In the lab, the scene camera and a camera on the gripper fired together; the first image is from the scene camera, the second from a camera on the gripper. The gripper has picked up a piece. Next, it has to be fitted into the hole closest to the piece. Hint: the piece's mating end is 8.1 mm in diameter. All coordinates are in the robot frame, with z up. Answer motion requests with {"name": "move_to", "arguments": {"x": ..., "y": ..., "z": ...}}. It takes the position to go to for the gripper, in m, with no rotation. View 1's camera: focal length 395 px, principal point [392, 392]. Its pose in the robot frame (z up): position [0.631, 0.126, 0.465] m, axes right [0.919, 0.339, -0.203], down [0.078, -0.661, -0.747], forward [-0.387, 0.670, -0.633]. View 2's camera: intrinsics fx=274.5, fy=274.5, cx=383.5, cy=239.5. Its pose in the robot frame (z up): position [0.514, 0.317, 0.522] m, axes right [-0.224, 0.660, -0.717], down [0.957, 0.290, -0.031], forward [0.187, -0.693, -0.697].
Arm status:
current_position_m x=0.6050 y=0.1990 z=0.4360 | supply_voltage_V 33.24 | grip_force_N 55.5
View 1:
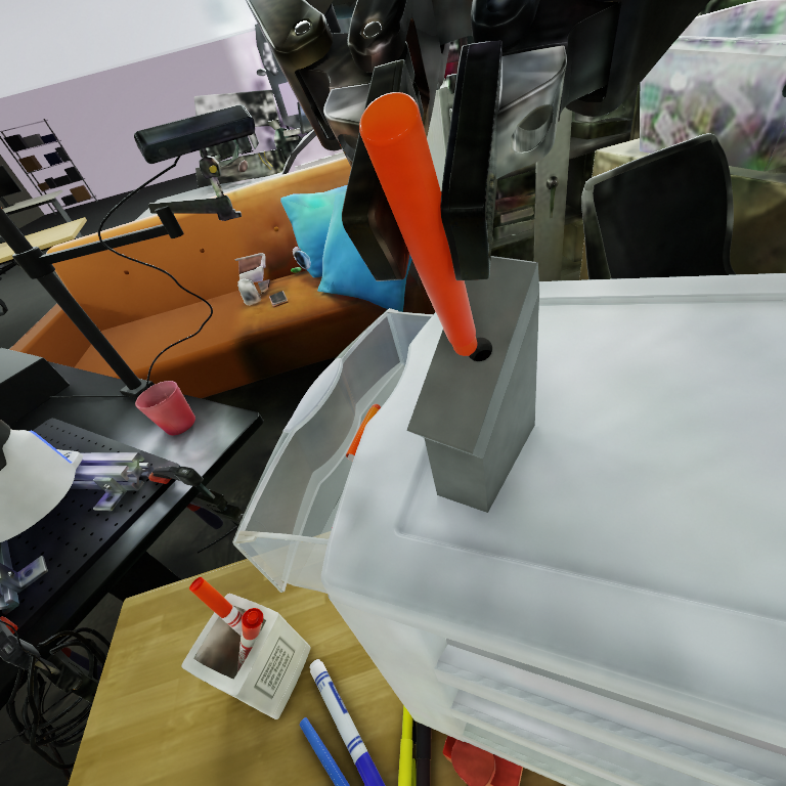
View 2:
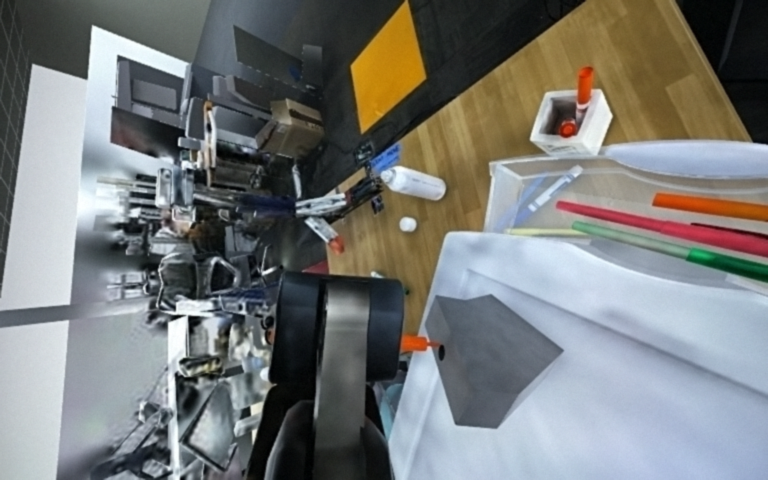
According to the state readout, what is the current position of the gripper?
x=0.6050 y=0.1990 z=0.4360

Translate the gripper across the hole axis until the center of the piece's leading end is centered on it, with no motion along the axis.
{"name": "move_to", "arguments": {"x": 0.6086, "y": 0.2008, "z": 0.4373}}

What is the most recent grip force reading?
55.5 N
